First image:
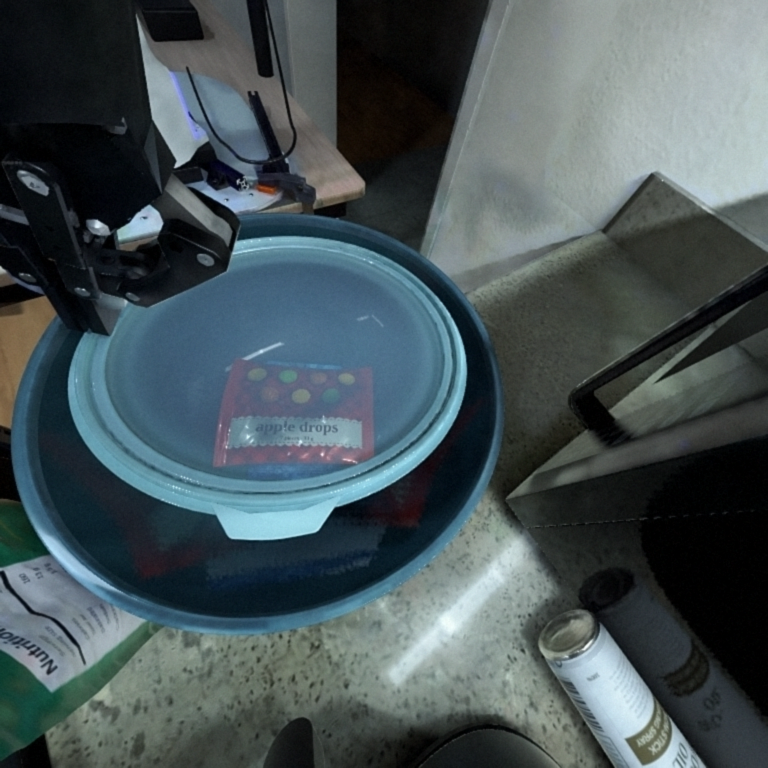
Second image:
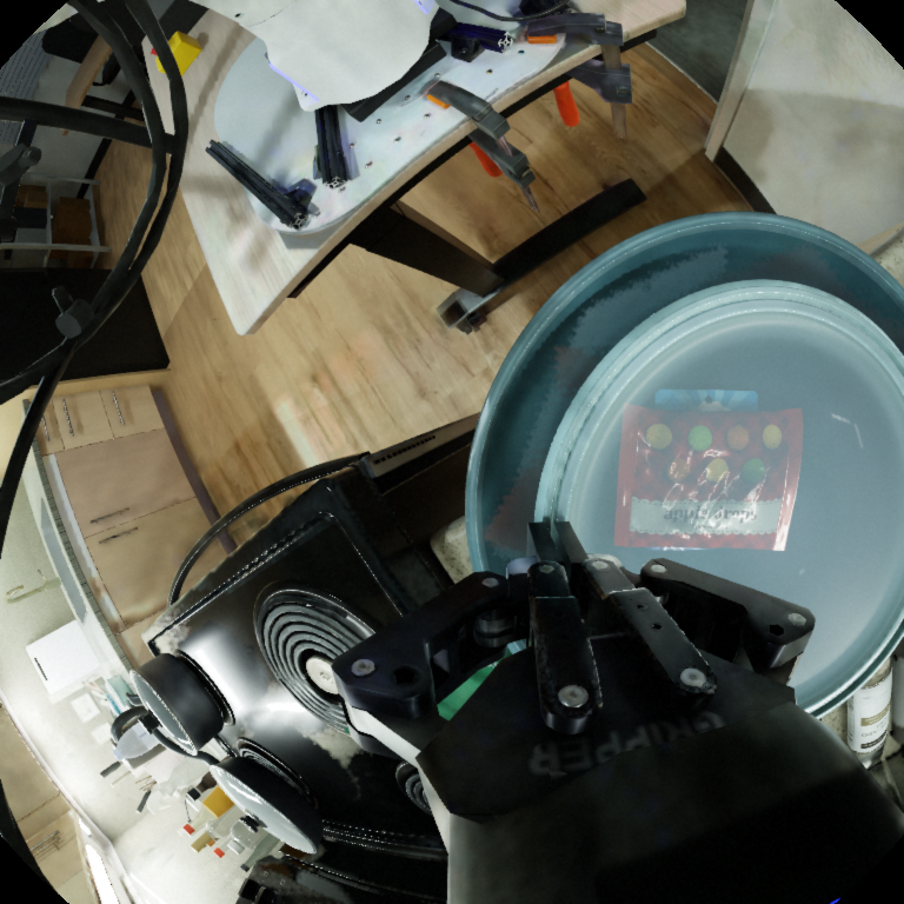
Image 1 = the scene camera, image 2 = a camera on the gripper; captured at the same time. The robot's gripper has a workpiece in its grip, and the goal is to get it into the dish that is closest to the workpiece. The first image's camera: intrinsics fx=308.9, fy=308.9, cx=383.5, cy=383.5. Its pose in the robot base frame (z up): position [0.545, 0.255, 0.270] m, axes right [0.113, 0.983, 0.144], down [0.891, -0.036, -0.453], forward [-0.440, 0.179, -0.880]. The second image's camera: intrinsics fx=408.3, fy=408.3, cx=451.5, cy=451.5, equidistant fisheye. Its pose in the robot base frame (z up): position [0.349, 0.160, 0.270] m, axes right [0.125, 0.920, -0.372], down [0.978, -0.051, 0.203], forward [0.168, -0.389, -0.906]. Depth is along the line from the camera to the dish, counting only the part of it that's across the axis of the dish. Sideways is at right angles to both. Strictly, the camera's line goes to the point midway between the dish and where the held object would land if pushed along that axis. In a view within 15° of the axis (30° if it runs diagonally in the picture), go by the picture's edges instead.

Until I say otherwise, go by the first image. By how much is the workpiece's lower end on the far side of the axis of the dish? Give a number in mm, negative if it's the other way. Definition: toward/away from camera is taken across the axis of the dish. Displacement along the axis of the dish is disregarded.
-0.2
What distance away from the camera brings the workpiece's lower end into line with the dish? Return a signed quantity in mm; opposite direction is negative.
0.2
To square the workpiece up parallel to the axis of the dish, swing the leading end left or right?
Right
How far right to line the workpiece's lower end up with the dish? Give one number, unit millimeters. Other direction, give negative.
-0.1
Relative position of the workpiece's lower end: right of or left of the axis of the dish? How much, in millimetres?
Right, 0.1 mm
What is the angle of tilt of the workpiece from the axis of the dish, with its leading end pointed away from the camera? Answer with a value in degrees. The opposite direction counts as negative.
-11
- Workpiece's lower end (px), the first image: (290, 344)
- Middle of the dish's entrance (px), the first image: (293, 357)
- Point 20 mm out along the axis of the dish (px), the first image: (289, 340)
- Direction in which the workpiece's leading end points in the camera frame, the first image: [-0.14, 0.61, 0.78]
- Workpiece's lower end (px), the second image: (768, 544)
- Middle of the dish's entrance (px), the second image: (758, 531)
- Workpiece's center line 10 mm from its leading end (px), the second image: (776, 549)
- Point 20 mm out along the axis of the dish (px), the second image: (771, 549)
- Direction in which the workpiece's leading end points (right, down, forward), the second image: [0.37, -0.01, 0.93]
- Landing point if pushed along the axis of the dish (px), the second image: (759, 532)
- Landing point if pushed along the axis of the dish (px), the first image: (293, 357)
